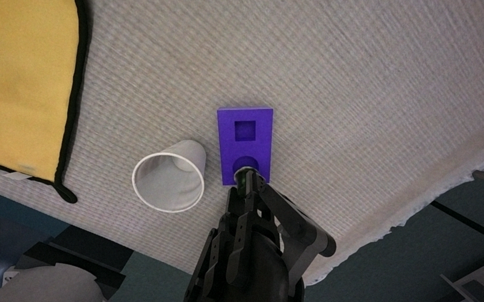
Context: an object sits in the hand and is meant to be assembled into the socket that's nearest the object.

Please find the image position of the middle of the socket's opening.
(245, 168)
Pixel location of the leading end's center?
(246, 176)
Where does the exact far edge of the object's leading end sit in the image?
(248, 186)
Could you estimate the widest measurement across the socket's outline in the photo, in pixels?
27
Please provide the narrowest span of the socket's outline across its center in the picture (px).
24
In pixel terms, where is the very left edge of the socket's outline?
(232, 170)
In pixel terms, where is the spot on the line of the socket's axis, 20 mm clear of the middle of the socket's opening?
(247, 175)
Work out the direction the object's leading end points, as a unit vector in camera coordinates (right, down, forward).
[0.01, -0.52, 0.85]
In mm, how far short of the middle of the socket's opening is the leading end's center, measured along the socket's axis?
Hard to tell from this far: roughly 0 to 17 mm. A closer look would help.
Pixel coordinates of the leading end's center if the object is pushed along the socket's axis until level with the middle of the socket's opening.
(246, 172)
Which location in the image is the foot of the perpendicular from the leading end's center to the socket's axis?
(246, 172)
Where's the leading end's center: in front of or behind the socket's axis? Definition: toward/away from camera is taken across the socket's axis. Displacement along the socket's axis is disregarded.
behind
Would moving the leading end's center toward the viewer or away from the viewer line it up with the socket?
toward
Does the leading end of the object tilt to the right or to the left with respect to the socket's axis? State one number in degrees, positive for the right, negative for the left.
5.3
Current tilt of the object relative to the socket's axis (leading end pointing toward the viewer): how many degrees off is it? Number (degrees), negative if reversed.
9.7
